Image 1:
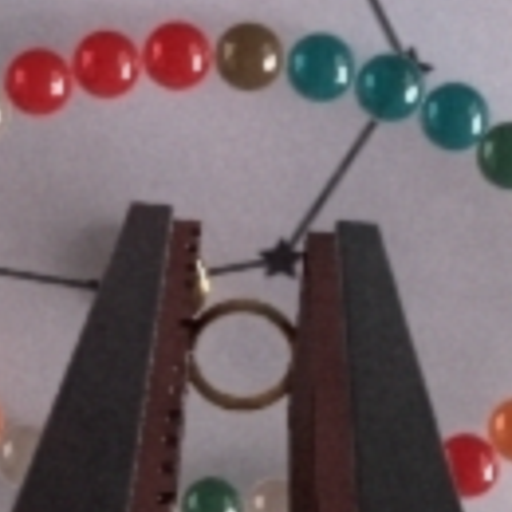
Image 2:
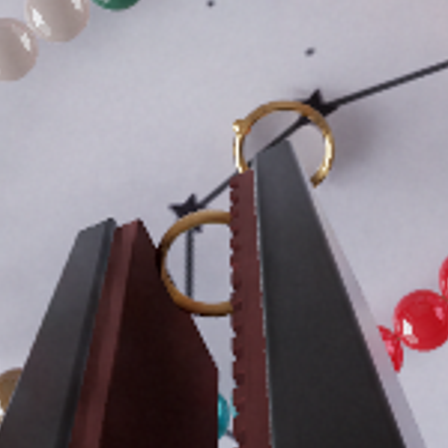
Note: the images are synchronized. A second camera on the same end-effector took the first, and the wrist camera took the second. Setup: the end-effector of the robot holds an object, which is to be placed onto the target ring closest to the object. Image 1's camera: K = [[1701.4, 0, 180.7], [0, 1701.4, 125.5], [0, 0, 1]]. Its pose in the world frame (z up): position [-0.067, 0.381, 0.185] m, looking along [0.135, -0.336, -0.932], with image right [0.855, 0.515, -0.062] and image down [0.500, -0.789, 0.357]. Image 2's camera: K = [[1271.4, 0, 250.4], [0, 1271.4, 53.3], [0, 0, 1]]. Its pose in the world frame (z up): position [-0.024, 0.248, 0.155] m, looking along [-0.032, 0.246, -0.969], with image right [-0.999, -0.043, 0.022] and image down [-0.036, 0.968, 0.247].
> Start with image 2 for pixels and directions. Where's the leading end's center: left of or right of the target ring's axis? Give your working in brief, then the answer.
Leading end at [214, 256], target ring at [281, 150]
Gap along the axis ≈ 17.4 mm
Pushed straight on, it lands at [215, 200]
Its miss has a component of 69.0 px left
Scale that way ≈ 8.12 px/mm
Offset = 69.0 / 8.12 = 8.5 mm
Answer: left
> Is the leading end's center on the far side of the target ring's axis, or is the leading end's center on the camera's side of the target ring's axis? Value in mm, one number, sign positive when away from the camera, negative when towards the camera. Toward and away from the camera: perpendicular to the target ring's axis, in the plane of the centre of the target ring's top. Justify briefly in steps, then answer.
Image 2: leading end at [214, 256], target ring at [281, 150]
Image 1: leading end at [239, 351], target ring at [156, 289]
Let g be the gap along the axis, d the offset away from image 2's camera, and s the offset to the right in image 2
s ≈ -8.5 mm
In image 2 it looks 10.5 mm out along the axis: 0.32 g + 0.94 d + 0.08 s = 10.5
In image 1 it looks 5.0 mm out along the axis: 0.45 g - 0.86 d - 0.25 s = 5.0
Solving: g = 17.6 mm, d = 5.9 mm
Answer: +5.9
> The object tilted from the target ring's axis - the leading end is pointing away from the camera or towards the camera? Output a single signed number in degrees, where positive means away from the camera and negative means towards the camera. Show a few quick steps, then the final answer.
If it were straight, the object would be seen about 23° from end-on
It's seen about 27° from end-on
Its tail end leans 27 - 23 = 4° away from the camera, so its leading end points towards the camera
Answer: -4
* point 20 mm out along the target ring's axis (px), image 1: [141, 374]
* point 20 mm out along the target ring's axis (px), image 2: [290, 210]
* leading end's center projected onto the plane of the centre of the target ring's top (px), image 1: [243, 279]
